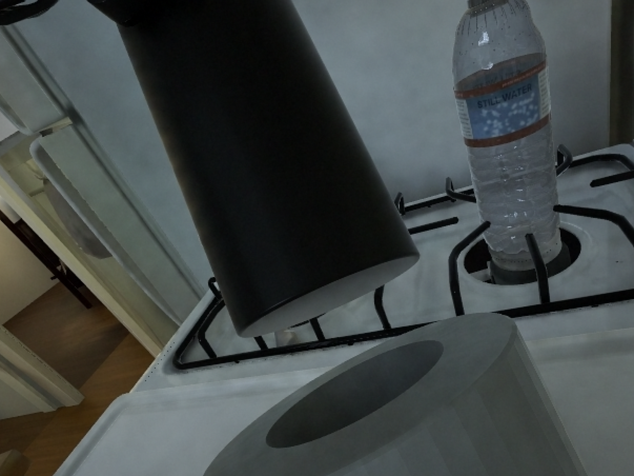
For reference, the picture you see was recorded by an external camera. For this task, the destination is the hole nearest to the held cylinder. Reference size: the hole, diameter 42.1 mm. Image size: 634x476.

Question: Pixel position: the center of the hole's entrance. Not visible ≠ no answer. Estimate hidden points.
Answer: [354, 387]

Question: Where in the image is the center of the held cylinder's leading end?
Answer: [332, 300]

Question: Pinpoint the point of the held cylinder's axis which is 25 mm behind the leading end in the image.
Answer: [286, 197]

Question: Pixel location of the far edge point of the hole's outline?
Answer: [347, 369]

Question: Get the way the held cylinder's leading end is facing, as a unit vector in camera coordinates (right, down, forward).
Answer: [0.41, 0.91, -0.10]

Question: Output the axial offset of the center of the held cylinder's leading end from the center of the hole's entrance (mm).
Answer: 18.8

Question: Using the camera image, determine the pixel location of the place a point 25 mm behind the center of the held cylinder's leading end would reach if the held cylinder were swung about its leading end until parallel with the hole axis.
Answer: [277, 194]

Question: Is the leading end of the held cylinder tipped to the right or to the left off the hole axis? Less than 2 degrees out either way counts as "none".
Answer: Left

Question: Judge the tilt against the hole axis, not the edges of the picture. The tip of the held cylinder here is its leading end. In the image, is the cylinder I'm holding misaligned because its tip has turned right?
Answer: No

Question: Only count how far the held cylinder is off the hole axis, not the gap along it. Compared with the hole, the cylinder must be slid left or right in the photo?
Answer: Left

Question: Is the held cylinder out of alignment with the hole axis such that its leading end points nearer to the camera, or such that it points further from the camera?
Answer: Nearer
